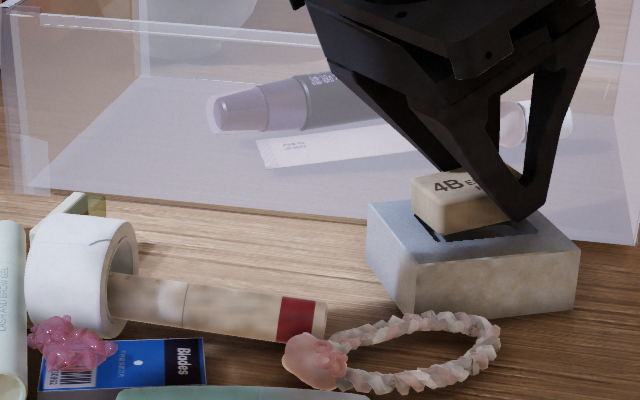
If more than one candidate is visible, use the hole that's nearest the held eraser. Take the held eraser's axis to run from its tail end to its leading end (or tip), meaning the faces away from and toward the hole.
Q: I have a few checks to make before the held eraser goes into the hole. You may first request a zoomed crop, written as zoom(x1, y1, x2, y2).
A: zoom(360, 90, 600, 330)
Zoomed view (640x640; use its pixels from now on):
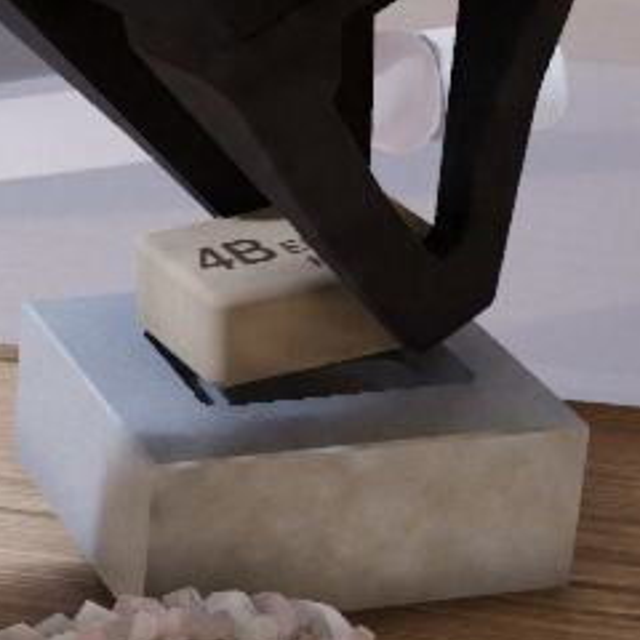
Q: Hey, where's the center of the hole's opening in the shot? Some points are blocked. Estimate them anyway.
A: (308, 354)
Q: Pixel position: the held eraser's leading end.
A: (296, 329)
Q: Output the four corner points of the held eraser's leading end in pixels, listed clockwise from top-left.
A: (129, 322), (373, 269), (466, 336), (212, 394)
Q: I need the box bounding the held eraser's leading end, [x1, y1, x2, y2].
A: [129, 269, 466, 394]
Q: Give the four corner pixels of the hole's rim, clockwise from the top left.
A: (138, 328), (403, 305), (482, 381), (206, 408)
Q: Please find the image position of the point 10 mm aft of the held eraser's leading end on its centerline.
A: (297, 263)
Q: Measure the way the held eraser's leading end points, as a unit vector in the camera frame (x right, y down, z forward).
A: [0.04, 0.90, 0.42]
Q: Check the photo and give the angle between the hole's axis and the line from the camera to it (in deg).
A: 66°
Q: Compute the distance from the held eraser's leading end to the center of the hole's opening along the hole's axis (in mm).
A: 2.7 mm
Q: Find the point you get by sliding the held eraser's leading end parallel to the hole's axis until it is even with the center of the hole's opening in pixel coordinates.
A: (294, 347)
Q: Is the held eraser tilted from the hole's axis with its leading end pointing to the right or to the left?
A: Right
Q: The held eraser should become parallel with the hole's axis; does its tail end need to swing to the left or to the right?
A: Right
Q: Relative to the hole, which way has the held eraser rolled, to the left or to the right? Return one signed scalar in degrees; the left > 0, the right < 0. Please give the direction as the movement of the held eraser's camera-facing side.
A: -6
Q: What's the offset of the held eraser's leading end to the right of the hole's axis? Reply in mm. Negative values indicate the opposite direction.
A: -1.9
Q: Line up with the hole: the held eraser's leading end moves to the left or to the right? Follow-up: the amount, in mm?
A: Right, 1.9 mm
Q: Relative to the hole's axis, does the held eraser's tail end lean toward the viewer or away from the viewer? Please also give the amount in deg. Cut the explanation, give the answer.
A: Toward, 2°
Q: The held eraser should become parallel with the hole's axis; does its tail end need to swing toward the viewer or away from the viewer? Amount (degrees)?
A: Away, 2°
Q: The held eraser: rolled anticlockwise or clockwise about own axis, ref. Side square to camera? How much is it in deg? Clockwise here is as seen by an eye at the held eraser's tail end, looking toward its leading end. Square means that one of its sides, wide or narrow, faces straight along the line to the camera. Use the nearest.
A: Anticlockwise, 29°
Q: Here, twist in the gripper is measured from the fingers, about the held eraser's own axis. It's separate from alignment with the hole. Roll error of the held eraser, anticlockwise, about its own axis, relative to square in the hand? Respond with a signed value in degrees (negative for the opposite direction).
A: -10
